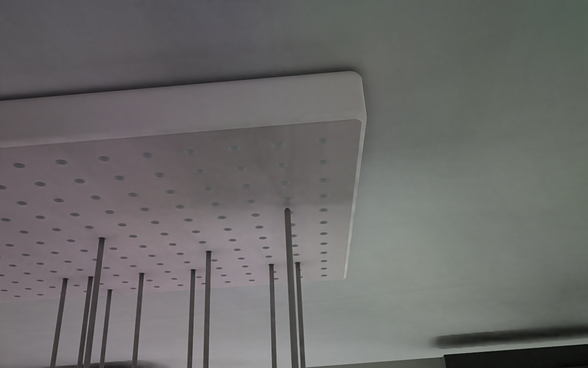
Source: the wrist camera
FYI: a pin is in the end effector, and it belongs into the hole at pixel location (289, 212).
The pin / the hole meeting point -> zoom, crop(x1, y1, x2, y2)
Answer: crop(210, 180, 350, 320)
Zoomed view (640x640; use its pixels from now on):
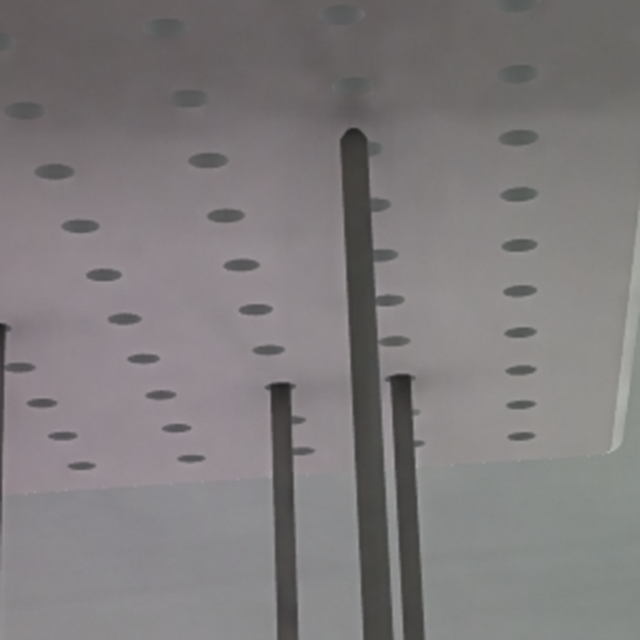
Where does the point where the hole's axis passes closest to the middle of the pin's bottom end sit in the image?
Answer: (363, 161)
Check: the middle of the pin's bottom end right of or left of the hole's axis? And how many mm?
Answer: left, 0.5 mm
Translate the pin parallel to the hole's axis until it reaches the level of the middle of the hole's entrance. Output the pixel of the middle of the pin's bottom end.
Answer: (352, 117)
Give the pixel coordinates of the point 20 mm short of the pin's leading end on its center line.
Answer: (368, 447)
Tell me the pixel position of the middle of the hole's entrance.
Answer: (362, 149)
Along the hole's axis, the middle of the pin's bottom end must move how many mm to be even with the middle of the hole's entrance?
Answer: 0.9 mm
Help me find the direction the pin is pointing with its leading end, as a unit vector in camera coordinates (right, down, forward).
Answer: [-0.05, -0.89, 0.45]
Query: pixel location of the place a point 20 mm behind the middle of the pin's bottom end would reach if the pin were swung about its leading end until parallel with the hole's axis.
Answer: (367, 448)
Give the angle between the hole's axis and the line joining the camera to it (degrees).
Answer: 67°
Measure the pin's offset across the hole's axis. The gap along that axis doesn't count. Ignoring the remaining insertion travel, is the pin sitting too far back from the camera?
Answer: No.
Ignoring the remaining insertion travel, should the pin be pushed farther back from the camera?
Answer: Yes.
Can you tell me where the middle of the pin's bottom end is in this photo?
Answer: (353, 130)
